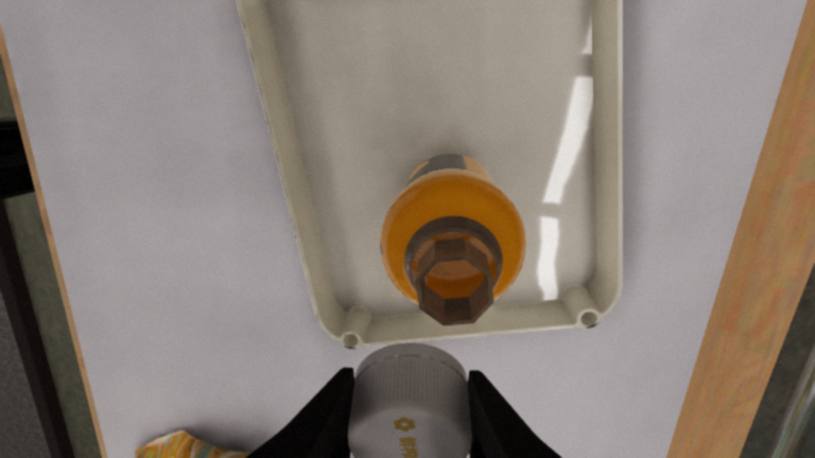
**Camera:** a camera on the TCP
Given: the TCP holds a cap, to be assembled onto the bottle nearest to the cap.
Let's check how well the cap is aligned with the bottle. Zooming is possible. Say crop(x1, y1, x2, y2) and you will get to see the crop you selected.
crop(230, 98, 590, 458)
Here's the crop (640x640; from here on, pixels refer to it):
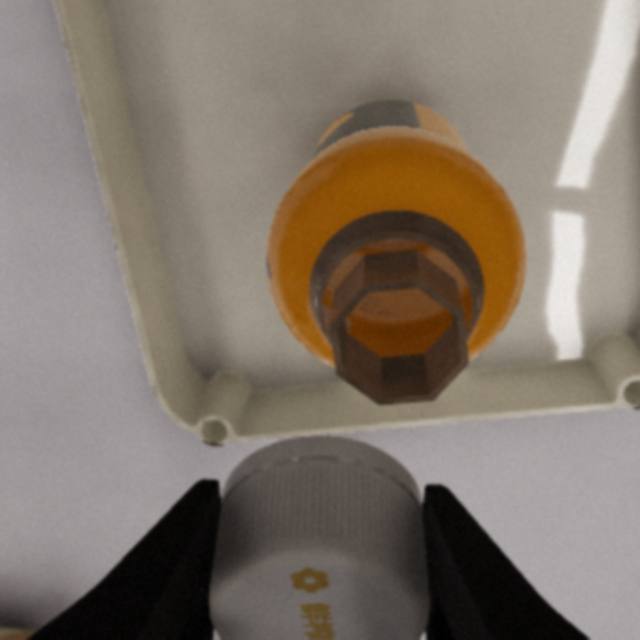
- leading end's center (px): (321, 504)
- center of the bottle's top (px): (399, 344)
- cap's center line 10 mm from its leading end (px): (320, 562)
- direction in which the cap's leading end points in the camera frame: [0.03, -0.52, 0.86]
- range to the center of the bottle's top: 13.4 cm
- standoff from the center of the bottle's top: 24.0 mm
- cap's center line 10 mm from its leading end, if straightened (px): (316, 551)
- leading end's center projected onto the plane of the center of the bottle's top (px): (330, 419)
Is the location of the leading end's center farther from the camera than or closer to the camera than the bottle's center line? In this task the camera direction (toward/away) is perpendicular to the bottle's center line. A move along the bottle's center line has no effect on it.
farther
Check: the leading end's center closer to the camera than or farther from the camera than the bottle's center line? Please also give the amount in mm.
16.3 mm farther
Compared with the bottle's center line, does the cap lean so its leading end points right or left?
left
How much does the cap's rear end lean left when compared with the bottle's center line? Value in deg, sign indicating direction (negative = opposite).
-3.2
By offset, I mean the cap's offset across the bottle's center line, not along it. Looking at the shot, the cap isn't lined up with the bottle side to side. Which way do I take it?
Right
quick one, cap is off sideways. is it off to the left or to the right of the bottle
to the left
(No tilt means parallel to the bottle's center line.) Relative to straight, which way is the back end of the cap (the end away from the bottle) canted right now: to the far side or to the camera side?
Far side
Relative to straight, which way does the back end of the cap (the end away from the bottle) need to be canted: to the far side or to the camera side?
Camera side
